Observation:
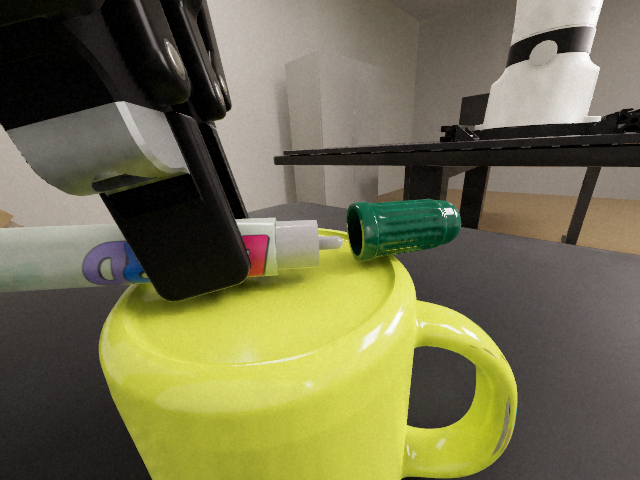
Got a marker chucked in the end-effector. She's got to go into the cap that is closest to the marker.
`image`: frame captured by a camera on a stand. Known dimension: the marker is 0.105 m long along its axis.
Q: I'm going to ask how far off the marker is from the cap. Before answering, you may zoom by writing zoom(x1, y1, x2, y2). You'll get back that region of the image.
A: zoom(190, 80, 420, 310)
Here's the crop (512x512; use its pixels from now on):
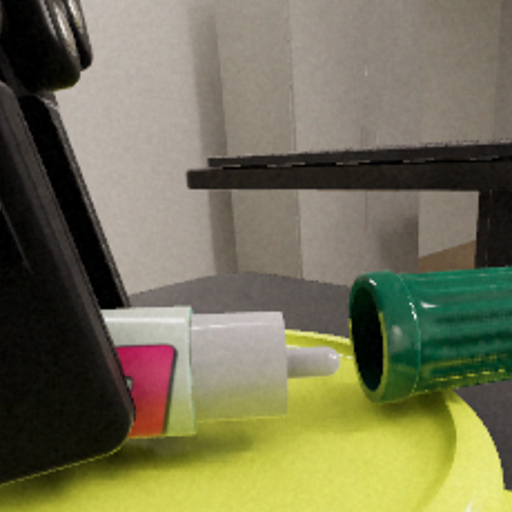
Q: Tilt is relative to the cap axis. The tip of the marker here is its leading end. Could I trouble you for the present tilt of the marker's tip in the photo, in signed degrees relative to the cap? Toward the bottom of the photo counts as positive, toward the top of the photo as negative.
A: +4°
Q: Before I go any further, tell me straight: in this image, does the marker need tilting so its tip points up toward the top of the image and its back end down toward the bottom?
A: Yes
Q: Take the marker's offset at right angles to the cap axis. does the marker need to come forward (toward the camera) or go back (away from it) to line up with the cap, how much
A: back, 5.5 mm
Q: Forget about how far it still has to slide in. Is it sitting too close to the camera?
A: Yes
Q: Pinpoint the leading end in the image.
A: (340,361)
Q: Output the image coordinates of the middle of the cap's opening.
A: (366,338)
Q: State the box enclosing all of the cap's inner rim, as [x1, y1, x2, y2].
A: [351, 286, 383, 391]
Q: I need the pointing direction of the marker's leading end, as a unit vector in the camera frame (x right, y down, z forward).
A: [0.99, -0.05, 0.10]
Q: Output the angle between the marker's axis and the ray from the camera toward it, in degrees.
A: 79 degrees
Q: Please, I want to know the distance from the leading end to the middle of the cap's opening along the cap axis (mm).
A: 5.4 mm
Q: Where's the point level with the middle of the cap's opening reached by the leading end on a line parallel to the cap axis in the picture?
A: (380,356)
